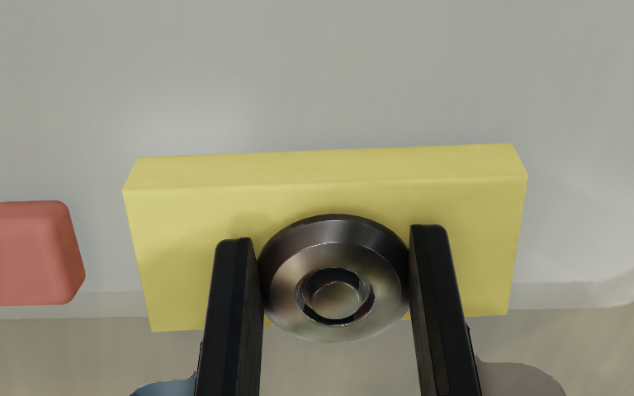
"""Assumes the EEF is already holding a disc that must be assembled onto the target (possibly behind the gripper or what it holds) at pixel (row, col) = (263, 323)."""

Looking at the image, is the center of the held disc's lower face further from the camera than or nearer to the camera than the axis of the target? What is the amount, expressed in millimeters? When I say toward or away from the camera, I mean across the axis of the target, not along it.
2.4 mm further

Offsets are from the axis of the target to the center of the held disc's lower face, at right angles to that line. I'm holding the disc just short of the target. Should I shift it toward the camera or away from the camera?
I should shift it toward the camera.

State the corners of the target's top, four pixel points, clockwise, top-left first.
(112, 191), (530, 178), (507, 325), (151, 333)

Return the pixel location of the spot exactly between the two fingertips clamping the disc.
(332, 261)

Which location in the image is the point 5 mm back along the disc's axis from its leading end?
(335, 296)

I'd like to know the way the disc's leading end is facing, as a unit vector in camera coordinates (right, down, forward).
[0.01, -0.55, 0.83]

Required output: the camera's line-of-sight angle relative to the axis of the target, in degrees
40

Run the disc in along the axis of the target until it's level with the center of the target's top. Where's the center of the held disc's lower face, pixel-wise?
(334, 272)
